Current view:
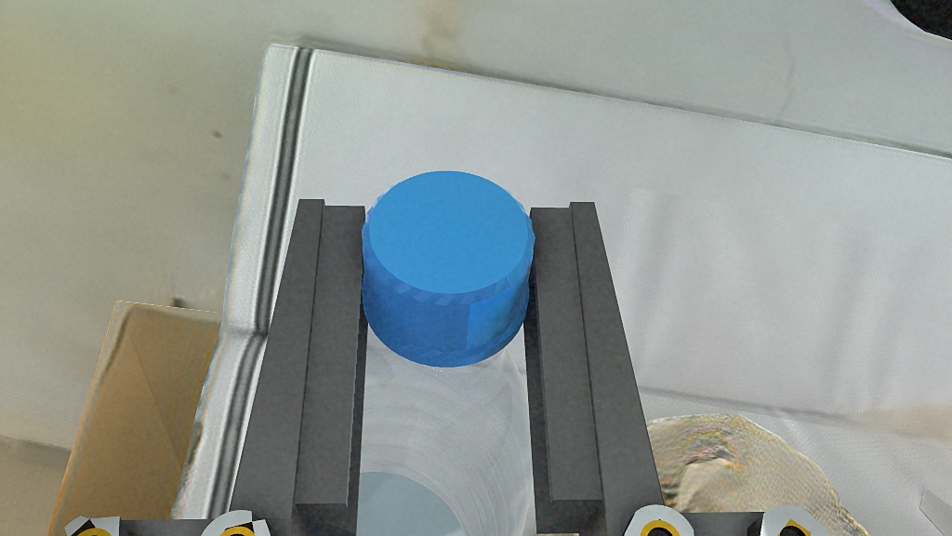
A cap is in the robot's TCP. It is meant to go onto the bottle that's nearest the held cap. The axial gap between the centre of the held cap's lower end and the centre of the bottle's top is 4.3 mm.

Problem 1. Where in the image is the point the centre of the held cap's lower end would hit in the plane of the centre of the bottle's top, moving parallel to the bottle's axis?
(442, 307)
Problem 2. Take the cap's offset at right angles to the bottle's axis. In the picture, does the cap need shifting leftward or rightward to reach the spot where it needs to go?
It needs shifting rightward.
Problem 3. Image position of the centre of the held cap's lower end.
(445, 295)
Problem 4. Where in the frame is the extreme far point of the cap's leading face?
(463, 233)
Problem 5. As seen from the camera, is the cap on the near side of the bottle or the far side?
far
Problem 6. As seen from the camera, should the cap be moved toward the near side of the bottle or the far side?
near
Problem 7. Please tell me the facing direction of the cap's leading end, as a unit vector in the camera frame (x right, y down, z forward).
[-0.06, 0.59, 0.80]
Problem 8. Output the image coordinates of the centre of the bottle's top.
(450, 314)
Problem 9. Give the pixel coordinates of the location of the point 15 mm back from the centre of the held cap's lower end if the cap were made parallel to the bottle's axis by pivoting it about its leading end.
(457, 250)
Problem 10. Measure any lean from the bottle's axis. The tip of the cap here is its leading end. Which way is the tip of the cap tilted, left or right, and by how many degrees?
Right, 7 degrees
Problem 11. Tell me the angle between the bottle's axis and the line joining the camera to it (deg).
33
